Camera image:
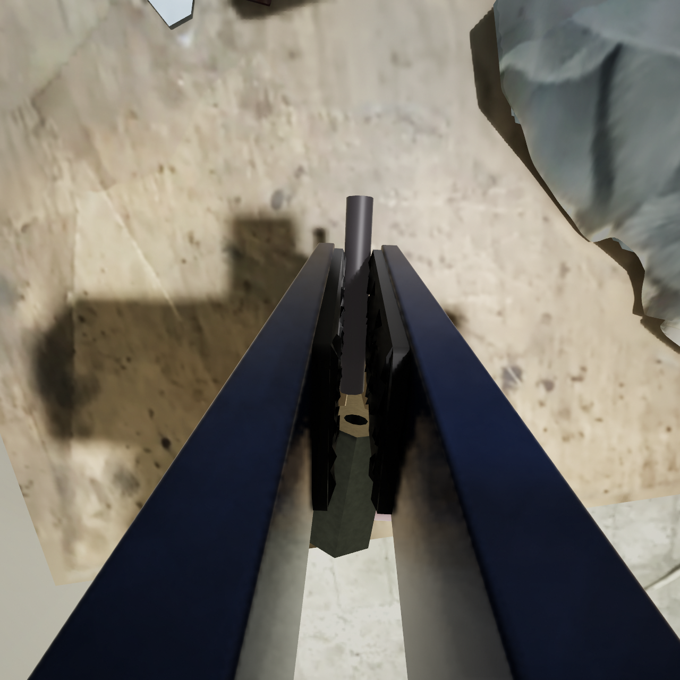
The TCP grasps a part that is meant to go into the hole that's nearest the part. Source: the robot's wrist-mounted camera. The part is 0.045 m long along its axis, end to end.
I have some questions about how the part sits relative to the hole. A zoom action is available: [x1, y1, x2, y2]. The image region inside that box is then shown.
[230, 270, 450, 490]
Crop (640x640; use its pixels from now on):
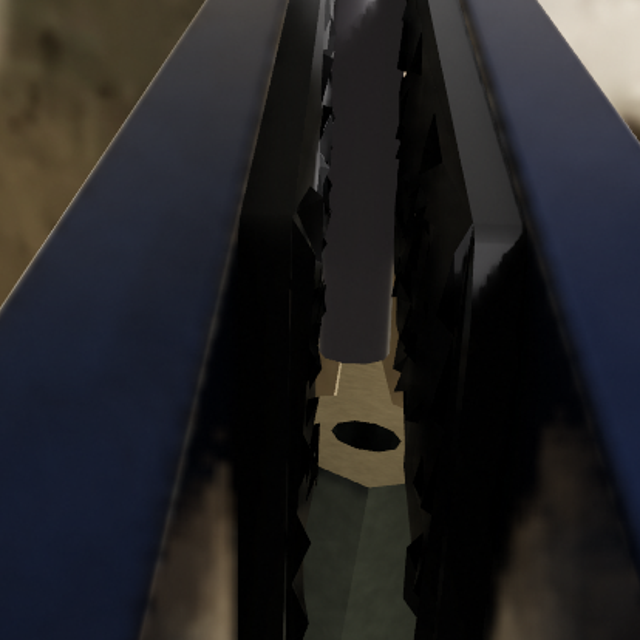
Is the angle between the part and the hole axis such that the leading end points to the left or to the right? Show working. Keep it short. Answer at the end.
Leading end at (354, 351)
20 mm back along its center line: (364, 117)
If it were straight, that would be at (395, 120)
The difference has a component of 30.9 px to the left
At about 12.38 px/mm, that's 30.9 / 12.38 = 2.5 mm
Its tail end leans asin(2.5 / 20) = 7° that way, so its leading end points to the right
Final answer: right
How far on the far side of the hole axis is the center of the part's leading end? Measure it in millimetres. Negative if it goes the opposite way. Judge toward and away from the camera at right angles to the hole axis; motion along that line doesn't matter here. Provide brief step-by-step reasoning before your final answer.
Leading end at (354, 351), hole at (366, 435)
Gap along the axis ≈ 10.6 mm
Pushed straight in, it lands at (333, 466)
Its miss has a component of 36.4 px nearer to the camera
Scale that way ≈ 4.68 px/mm
Offset = 36.4 / 4.68 = 7.8 mm
Final answer: -7.8
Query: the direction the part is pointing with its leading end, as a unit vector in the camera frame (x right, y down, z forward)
[-0.03, 0.98, 0.21]
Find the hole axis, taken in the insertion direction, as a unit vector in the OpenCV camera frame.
[-0.16, 0.96, 0.21]
